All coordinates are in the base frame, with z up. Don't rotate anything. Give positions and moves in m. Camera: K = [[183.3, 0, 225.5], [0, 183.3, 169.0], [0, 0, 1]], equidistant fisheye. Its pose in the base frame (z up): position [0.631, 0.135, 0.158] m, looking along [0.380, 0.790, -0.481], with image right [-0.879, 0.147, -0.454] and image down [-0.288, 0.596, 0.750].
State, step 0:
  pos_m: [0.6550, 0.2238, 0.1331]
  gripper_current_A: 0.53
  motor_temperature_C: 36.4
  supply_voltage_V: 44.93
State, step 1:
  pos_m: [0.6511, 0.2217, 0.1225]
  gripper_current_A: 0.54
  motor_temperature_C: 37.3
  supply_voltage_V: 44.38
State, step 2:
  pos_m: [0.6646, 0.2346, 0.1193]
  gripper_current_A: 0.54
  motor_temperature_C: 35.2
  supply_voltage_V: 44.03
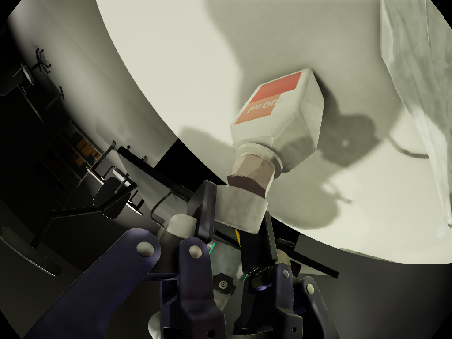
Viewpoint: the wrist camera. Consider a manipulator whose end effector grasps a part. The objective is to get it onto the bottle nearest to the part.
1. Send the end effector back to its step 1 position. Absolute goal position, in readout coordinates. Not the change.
[0.6511, 0.2217, 0.1225]
